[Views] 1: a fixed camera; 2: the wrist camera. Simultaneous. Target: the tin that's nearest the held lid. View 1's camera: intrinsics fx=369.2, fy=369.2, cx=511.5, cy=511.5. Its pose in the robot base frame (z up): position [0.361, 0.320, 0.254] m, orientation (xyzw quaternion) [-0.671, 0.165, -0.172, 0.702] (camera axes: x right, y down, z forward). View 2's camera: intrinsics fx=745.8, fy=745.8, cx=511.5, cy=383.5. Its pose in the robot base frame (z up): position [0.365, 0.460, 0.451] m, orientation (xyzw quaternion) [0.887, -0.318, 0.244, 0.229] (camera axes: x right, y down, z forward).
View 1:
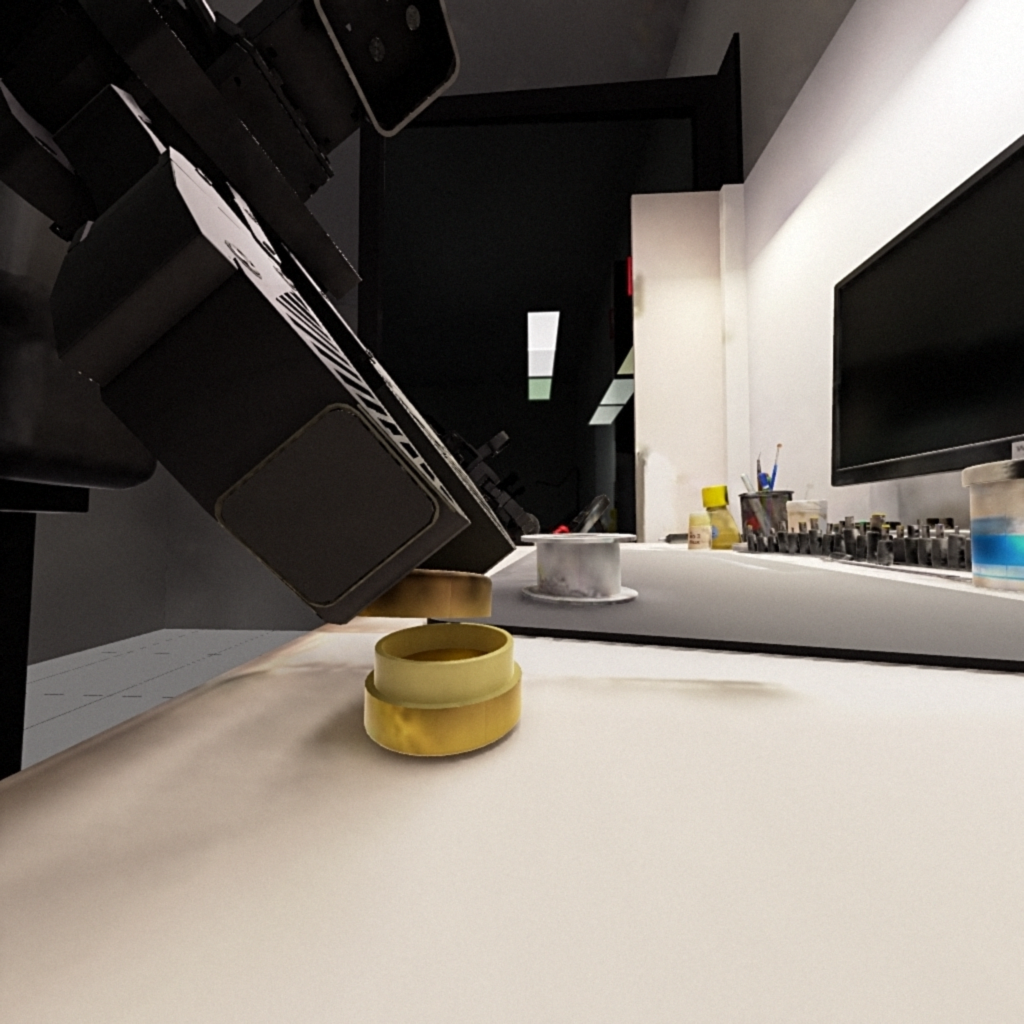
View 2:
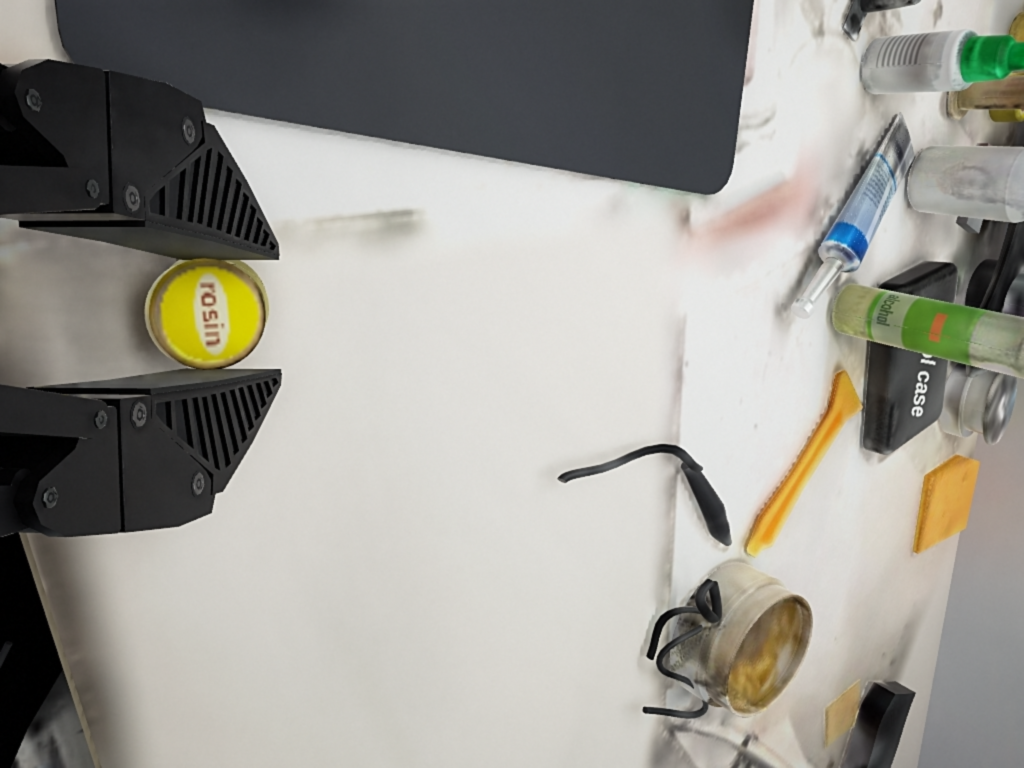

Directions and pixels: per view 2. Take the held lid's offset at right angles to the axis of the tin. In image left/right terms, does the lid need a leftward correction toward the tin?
No
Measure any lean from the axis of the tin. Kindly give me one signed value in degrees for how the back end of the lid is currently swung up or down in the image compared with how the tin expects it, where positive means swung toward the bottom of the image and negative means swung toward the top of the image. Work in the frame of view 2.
-11°
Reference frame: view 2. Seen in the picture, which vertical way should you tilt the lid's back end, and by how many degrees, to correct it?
Down, 11°
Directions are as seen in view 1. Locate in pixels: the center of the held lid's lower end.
(416,614)
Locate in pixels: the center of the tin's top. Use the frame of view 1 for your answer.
(446,639)
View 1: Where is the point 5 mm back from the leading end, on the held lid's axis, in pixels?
(418,589)
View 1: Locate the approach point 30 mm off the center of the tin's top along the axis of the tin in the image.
(447,489)
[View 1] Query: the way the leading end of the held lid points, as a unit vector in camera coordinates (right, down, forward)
[-0.02, 0.97, -0.23]
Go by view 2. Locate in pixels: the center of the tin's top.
(222,309)
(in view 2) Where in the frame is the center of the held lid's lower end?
(204,314)
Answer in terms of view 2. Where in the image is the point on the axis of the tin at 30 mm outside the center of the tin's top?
(255,329)
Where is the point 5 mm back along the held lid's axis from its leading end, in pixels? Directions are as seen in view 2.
(208,314)
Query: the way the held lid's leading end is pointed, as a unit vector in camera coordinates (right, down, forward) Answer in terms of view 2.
[-0.57, -0.06, 0.82]
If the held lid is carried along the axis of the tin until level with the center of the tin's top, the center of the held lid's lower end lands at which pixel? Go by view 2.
(199,311)
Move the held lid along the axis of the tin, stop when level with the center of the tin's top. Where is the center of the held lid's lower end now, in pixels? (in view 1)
(416,638)
